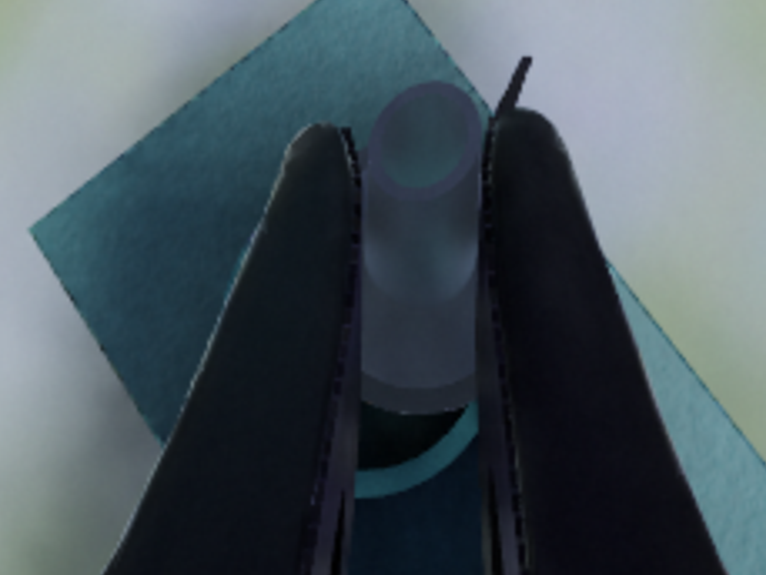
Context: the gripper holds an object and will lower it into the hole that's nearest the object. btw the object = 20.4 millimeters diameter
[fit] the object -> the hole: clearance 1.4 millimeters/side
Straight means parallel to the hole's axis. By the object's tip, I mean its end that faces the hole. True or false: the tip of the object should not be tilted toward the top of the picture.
False
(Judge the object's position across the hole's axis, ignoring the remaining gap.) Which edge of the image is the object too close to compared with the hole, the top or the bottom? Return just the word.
top
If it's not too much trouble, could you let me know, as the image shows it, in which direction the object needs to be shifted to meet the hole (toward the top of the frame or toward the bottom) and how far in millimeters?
Toward the bottom of the frame, 4.1 mm
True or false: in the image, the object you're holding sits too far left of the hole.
False
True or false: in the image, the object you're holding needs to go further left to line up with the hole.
True
